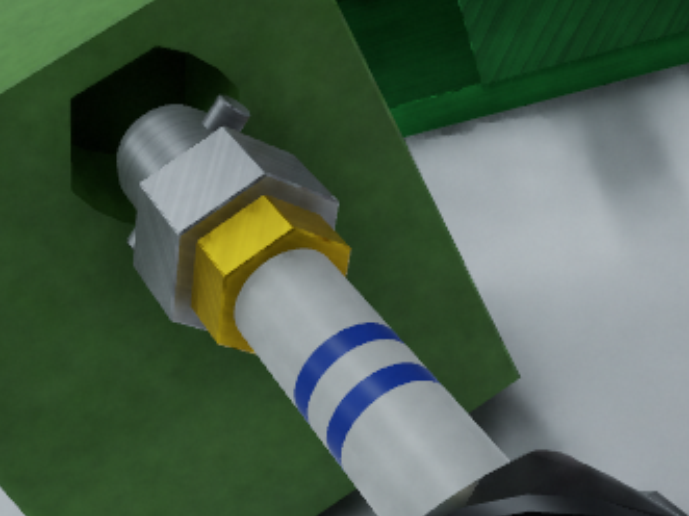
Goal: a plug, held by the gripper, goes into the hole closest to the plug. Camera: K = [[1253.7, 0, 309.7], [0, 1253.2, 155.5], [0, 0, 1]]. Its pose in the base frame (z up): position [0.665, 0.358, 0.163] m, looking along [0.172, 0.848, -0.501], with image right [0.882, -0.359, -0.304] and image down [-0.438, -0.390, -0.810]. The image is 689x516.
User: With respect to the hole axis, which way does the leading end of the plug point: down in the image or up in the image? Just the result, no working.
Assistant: up
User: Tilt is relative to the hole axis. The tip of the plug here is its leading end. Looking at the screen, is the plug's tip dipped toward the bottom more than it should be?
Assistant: No
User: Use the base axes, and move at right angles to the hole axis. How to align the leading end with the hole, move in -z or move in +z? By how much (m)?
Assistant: 0.000 m
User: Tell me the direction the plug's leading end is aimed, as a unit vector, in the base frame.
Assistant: [-0.09, 0.98, 0.19]
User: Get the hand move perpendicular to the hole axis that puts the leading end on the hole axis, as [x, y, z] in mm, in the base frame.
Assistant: [-0.3, 0.0, 0.2]
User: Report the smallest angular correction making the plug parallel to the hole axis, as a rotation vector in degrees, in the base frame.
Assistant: [-11, 0, -5]
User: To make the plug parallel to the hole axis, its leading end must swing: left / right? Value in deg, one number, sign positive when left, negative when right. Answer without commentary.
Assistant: -8
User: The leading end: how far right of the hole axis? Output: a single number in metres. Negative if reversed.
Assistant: 0.000
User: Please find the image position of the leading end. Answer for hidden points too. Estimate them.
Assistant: (164, 148)
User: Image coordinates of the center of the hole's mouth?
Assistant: (155, 139)
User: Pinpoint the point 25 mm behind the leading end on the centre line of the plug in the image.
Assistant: (245, 247)
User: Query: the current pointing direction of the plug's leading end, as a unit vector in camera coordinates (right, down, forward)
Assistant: [-0.49, -0.50, 0.72]
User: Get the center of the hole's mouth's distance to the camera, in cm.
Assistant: 17.7 cm
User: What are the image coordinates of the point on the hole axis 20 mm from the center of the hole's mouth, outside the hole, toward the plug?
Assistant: (196, 199)
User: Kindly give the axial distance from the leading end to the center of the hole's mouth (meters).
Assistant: 0.003
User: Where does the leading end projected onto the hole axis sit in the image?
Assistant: (161, 148)
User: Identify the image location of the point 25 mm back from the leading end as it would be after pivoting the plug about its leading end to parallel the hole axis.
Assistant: (217, 228)
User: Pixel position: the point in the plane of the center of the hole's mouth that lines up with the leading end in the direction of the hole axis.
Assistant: (158, 140)
